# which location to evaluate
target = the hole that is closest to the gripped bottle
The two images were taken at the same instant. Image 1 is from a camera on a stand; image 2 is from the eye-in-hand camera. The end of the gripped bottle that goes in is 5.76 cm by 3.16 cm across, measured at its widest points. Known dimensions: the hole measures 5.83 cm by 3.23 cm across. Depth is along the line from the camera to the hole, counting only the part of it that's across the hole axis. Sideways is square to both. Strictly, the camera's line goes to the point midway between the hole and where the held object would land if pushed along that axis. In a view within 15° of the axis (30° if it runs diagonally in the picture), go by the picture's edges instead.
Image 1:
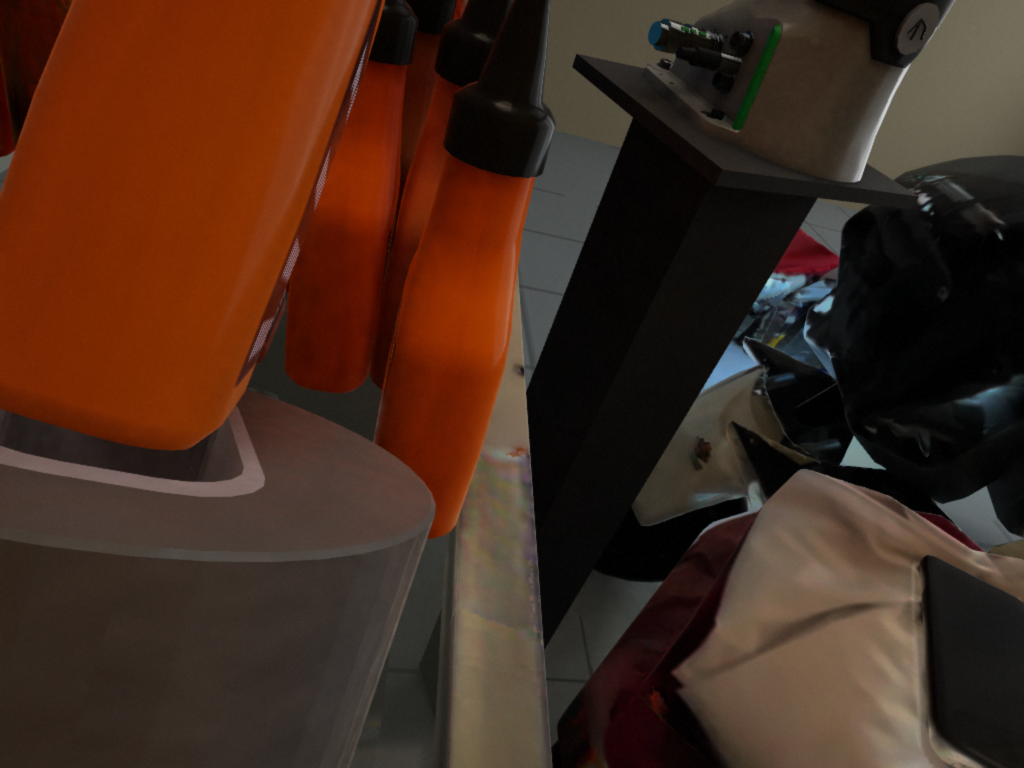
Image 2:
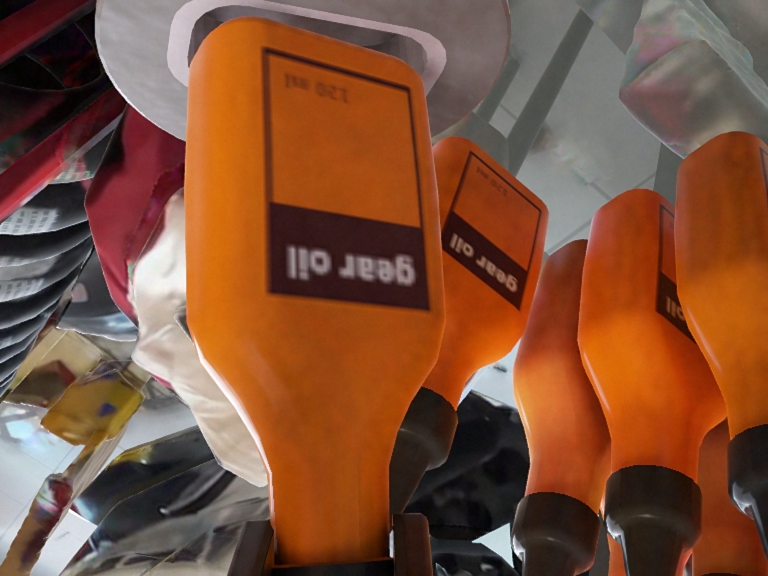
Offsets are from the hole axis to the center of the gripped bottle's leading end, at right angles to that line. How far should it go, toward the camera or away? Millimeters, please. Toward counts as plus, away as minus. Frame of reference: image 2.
-0.7 mm
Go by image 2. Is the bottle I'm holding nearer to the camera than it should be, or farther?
It's nearer than it should be.
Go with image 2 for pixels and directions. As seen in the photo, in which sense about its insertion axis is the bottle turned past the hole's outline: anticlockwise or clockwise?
clockwise
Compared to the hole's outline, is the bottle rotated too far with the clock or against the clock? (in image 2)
with
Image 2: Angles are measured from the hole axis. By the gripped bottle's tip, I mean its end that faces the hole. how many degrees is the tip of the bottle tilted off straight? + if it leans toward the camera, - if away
+3.0°
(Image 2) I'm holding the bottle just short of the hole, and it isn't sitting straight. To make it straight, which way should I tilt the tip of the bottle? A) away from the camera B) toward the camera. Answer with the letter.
A
